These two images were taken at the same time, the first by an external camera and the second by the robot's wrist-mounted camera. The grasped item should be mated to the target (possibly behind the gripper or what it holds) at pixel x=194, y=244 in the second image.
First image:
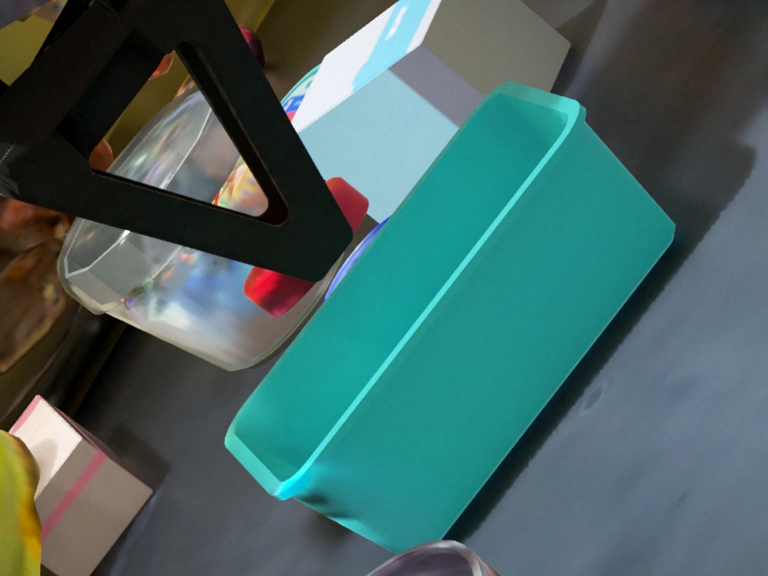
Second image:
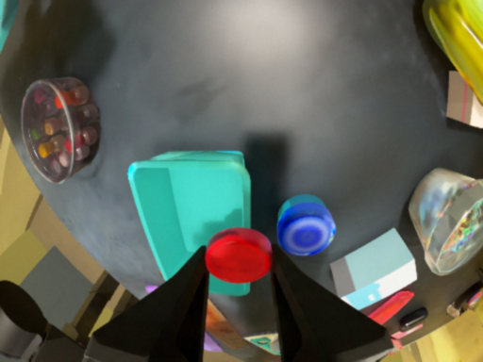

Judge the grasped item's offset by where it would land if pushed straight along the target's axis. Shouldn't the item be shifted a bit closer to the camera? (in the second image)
No

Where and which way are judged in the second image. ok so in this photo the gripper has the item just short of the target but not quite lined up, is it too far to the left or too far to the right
too far to the right

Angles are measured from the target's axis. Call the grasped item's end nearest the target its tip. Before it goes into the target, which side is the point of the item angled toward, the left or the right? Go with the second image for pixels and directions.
It's angled toward the left.

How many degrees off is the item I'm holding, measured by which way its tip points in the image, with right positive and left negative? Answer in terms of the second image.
-7°

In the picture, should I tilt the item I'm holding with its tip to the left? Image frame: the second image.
No
